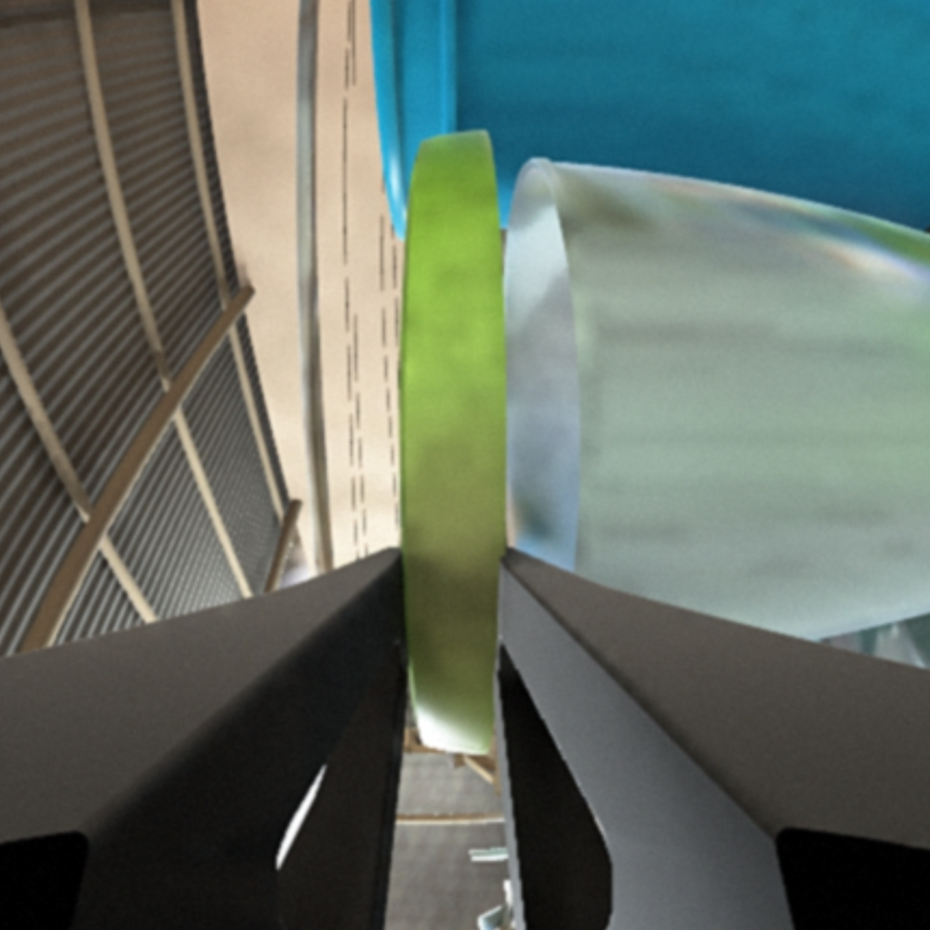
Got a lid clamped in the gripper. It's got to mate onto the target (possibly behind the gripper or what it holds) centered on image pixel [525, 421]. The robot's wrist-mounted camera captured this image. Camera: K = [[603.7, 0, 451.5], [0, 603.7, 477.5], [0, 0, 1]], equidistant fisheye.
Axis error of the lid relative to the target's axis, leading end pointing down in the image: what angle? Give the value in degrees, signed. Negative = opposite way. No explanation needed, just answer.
1

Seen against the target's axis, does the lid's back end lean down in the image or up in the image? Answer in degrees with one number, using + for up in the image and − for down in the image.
1

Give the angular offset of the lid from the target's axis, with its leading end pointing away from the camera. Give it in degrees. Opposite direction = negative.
-1

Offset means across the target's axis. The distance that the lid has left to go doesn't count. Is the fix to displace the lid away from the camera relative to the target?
Yes

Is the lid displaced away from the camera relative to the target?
No

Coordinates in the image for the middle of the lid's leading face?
(480, 442)

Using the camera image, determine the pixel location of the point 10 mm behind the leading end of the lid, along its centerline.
(437, 442)

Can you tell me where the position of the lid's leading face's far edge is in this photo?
(471, 439)

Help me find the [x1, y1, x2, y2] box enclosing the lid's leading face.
[471, 130, 506, 754]

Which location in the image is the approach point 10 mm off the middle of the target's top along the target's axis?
(487, 421)

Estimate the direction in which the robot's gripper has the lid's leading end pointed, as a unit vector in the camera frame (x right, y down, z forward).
[1.00, 0.00, 0.00]

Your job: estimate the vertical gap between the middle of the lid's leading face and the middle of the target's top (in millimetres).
13 mm

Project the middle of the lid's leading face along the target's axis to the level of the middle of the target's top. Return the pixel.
(536, 441)
